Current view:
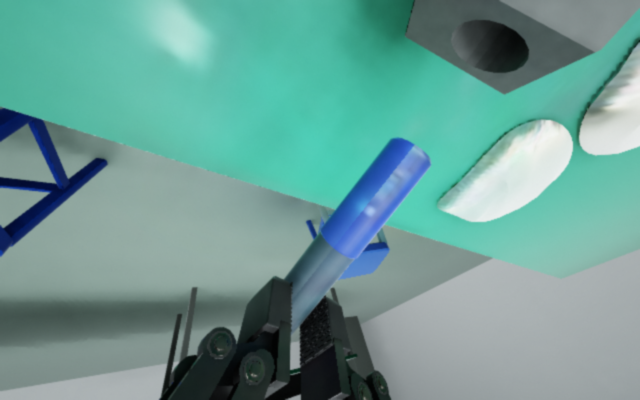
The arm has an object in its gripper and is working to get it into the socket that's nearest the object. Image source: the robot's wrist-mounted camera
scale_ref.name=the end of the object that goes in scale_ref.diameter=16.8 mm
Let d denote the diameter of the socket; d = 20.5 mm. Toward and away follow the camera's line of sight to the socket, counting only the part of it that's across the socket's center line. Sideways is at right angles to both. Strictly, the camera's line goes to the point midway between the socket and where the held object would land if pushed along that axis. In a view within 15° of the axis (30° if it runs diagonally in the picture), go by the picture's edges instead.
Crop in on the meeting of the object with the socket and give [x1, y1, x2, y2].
[270, 0, 640, 370]
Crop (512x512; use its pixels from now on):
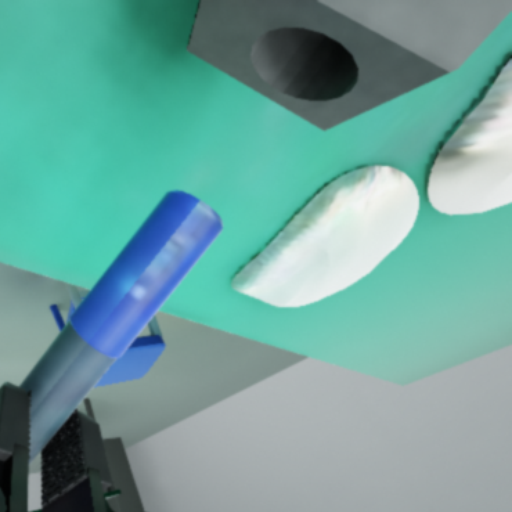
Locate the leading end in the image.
[196, 207]
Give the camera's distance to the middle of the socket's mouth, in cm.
8.5 cm
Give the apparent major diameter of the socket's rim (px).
110 px
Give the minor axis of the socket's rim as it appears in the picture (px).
69 px
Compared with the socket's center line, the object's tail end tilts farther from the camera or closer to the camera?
Closer
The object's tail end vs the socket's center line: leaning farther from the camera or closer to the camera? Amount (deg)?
Closer, 8°
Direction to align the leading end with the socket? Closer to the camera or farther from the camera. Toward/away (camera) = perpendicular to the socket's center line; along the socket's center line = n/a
Closer
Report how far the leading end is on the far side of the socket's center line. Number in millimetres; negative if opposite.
4.5
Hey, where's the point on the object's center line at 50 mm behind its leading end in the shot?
[78, 356]
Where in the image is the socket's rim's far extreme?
[281, 92]
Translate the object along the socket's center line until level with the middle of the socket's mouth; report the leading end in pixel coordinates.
[292, 80]
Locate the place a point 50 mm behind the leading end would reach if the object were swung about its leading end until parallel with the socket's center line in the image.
[87, 350]
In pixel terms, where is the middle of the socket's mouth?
[299, 68]
